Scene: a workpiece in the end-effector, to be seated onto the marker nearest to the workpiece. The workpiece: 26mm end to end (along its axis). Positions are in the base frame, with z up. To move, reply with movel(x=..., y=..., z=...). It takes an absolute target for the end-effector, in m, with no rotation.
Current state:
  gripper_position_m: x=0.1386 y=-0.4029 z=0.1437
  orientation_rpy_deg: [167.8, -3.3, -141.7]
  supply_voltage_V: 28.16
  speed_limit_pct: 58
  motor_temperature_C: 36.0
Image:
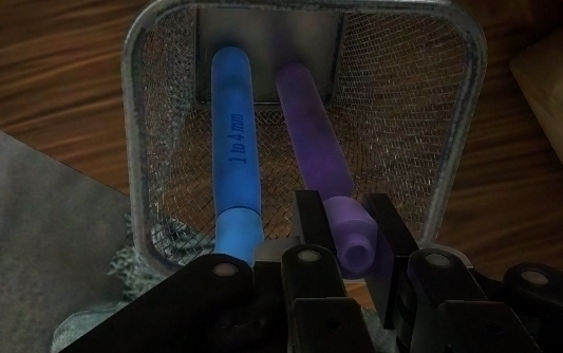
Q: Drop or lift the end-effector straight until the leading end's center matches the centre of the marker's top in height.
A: movel(x=0.1386, y=-0.4029, z=0.1152)
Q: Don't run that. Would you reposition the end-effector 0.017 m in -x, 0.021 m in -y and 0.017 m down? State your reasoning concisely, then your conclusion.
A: Now at x=0.1386 y=-0.4029 z=0.1437
Move by x=-0.0170 y=-0.0210 z=-0.0170
x: 0.1386 - 0.0170 = 0.1216
y: -0.4029 - 0.0210 = -0.4239
z: 0.1437 - 0.0170 = 0.1267
Final answer: movel(x=0.1216, y=-0.4239, z=0.1267)
